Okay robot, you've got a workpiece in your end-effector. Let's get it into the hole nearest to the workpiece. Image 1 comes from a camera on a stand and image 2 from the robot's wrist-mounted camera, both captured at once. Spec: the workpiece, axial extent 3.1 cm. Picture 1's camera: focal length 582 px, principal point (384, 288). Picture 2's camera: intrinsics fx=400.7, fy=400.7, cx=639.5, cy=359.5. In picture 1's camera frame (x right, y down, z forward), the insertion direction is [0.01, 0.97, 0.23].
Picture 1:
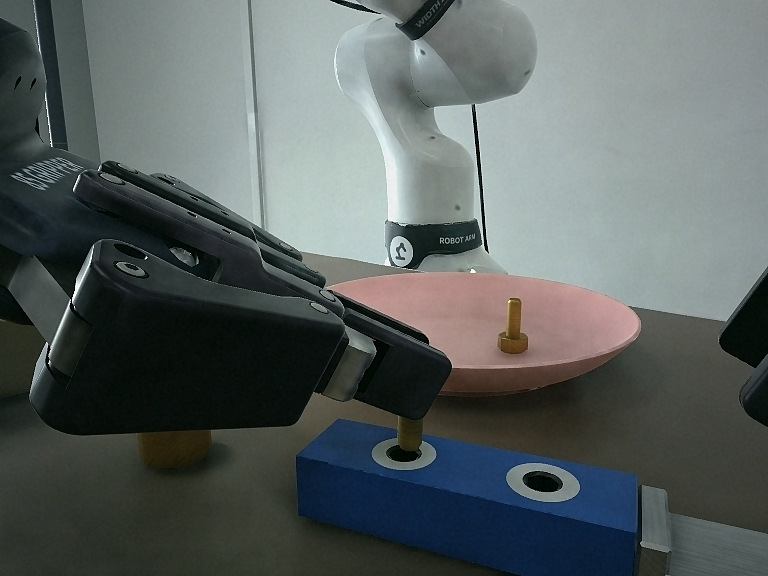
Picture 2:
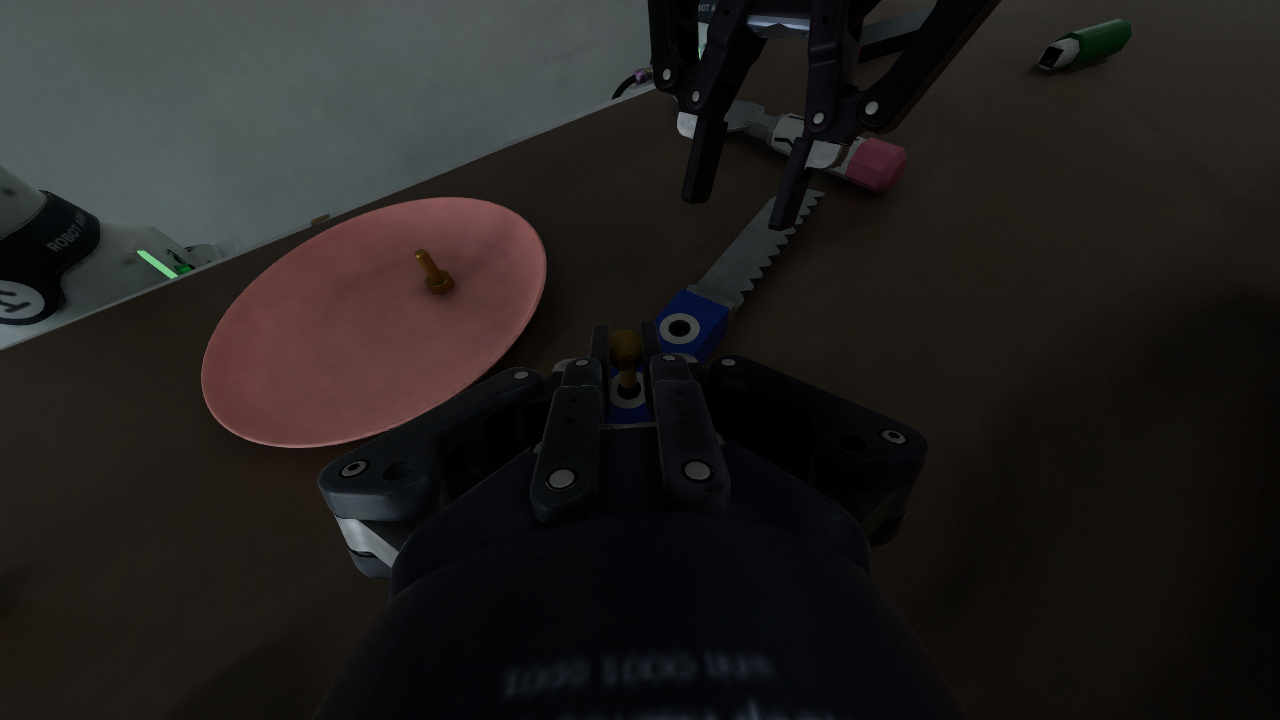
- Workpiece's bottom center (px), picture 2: (628, 383)
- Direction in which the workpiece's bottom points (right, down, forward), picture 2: [0.02, 0.60, 0.80]
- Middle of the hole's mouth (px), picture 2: (629, 389)
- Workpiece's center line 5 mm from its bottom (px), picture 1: (410, 433)
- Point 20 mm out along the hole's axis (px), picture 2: (623, 365)
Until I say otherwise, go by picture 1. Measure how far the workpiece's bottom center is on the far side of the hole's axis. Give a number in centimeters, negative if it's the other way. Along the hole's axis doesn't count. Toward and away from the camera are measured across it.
0.04
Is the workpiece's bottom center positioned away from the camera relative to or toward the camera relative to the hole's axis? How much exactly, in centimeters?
0.04 cm away
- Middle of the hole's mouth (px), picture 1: (404, 452)
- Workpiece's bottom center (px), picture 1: (409, 446)
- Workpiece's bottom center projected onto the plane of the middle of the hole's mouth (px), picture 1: (409, 452)
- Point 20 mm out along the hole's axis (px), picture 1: (403, 395)
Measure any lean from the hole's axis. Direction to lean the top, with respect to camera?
Away from the camera.
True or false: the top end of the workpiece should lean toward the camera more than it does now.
False
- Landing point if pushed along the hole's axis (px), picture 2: (629, 385)
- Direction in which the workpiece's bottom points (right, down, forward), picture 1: [-0.03, 0.96, 0.29]
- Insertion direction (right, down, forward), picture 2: [0.10, 0.58, 0.81]
